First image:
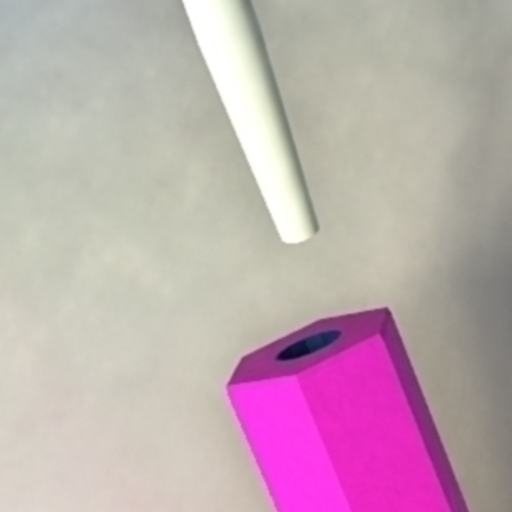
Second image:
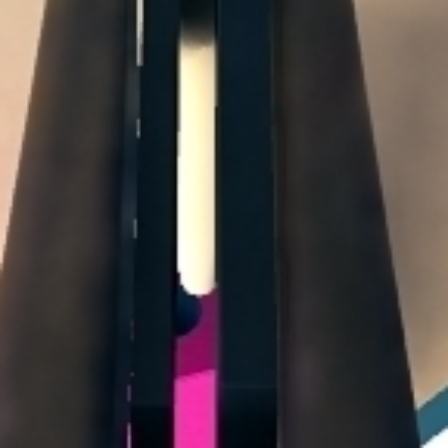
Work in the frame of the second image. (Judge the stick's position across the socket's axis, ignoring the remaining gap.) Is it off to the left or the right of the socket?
right

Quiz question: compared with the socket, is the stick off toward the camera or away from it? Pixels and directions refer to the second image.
Toward it

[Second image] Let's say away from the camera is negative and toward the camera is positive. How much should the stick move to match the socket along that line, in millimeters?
-2.2 mm

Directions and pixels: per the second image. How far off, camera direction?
2.2 mm too close to the camera.

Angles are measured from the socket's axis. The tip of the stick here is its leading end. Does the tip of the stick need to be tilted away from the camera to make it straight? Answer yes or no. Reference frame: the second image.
no

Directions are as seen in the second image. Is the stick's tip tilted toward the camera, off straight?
No.
